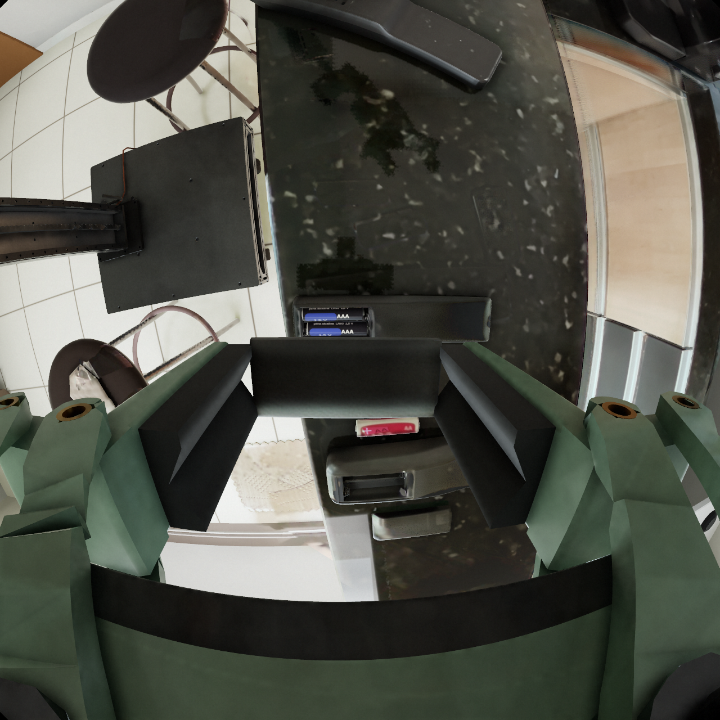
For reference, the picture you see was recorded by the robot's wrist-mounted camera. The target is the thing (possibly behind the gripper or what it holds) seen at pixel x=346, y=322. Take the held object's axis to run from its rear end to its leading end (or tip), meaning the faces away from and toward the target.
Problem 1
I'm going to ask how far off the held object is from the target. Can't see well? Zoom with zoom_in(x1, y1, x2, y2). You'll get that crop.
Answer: zoom_in(210, 160, 490, 440)
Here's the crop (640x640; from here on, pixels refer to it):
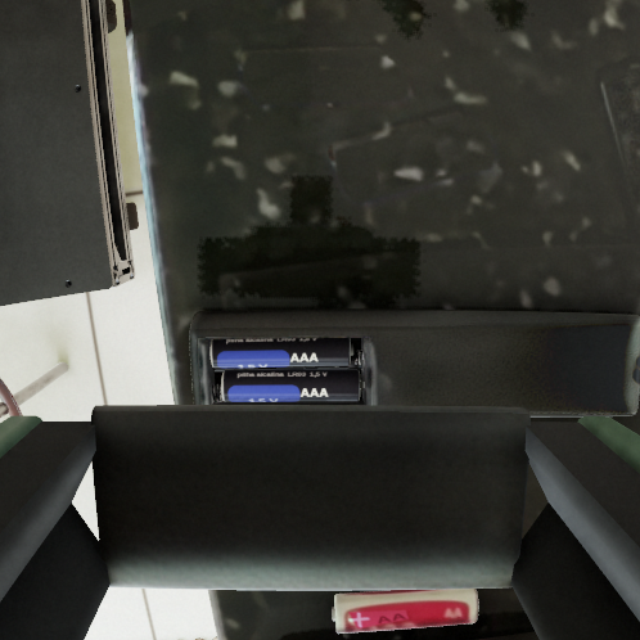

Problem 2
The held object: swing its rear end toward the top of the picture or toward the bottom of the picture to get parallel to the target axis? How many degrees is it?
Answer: Down, 0.8 degrees

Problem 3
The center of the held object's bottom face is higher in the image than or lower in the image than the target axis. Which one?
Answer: Higher

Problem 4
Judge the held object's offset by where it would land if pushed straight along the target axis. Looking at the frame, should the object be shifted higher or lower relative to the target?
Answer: Lower

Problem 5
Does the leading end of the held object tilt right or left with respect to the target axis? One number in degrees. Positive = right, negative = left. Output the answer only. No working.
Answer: 0.1

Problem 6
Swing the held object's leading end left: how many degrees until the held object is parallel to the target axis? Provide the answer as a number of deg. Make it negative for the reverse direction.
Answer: 0.1

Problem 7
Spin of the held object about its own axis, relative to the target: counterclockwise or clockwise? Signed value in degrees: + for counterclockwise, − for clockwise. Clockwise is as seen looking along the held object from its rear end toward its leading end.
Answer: -0.9

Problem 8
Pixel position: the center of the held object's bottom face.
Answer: [310, 499]

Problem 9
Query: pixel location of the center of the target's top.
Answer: [312, 372]

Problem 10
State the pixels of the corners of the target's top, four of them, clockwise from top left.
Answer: [188, 328], [436, 326], [433, 416], [192, 419]

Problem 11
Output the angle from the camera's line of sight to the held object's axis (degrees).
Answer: 20.4 degrees

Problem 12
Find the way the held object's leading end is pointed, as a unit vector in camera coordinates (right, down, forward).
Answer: [-0.04, -0.30, 0.95]

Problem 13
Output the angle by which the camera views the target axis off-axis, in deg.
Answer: 12.0 degrees

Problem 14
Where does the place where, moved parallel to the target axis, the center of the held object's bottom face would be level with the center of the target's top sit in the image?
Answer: [309, 324]
